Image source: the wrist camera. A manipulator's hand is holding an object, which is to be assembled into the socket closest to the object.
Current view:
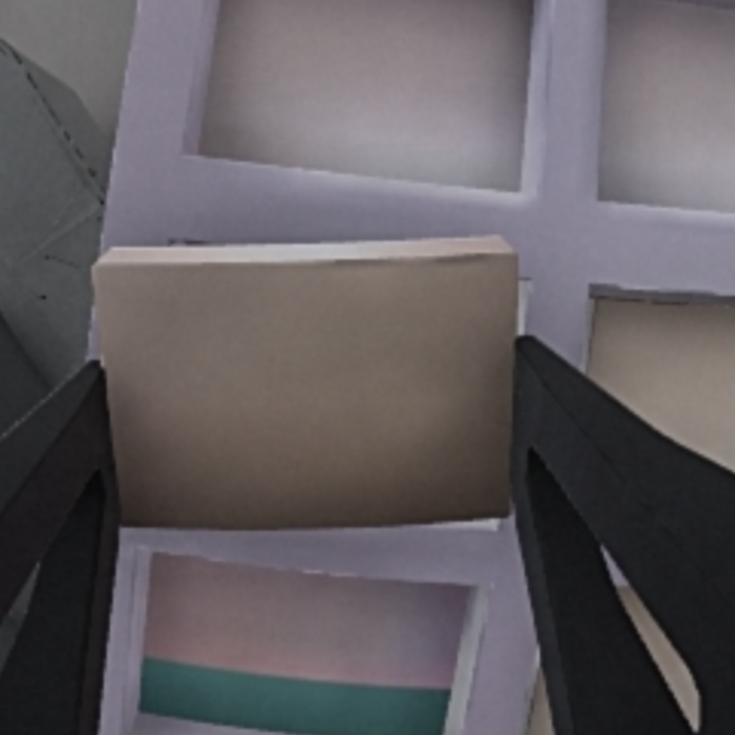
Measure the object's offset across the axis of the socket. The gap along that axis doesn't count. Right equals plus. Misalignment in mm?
-4 mm
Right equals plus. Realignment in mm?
4 mm
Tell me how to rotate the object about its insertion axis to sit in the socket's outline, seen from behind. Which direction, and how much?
Clockwise, 9 degrees
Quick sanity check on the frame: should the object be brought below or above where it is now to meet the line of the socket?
Below
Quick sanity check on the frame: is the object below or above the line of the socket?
Above
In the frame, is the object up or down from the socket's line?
It's up from the line in the frame.
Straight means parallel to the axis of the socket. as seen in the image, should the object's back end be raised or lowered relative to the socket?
it should be raised.
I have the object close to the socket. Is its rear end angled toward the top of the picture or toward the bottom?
Bottom
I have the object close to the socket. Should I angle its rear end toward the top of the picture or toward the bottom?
Top
